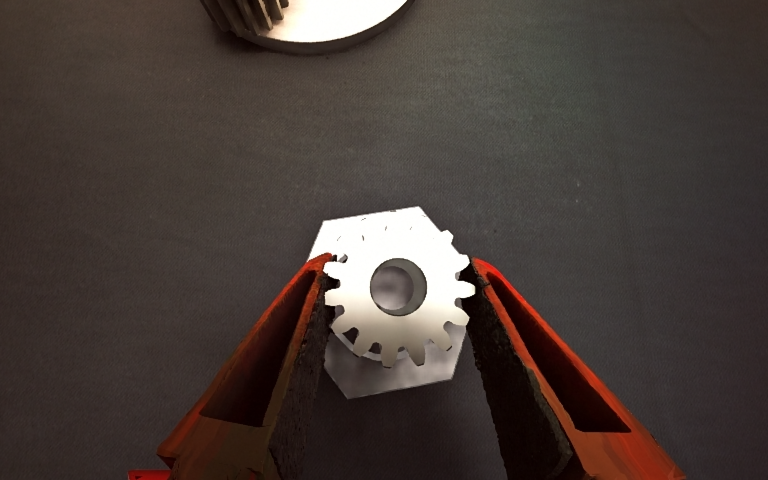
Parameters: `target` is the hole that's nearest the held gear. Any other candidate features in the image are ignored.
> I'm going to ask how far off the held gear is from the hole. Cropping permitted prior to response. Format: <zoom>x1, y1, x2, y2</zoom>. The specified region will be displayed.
<zoom>270, 170, 540, 440</zoom>
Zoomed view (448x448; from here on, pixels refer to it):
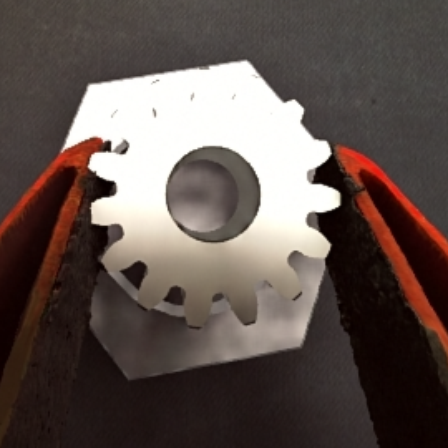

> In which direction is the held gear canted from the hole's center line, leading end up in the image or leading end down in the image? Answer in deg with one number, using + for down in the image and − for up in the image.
0

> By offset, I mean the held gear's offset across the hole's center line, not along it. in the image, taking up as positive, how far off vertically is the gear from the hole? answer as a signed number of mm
+3.5 mm

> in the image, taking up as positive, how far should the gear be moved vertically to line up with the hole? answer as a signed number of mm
-3.5 mm

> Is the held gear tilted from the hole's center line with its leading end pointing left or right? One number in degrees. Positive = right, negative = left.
-1

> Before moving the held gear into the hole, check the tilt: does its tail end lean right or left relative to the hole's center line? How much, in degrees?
right, 1°
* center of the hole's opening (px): [191, 211]
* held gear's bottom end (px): [203, 195]
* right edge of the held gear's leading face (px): [302, 195]
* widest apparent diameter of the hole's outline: 203 px
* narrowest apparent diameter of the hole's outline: 198 px
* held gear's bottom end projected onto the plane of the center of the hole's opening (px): [201, 195]
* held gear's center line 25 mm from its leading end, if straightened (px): [211, 194]
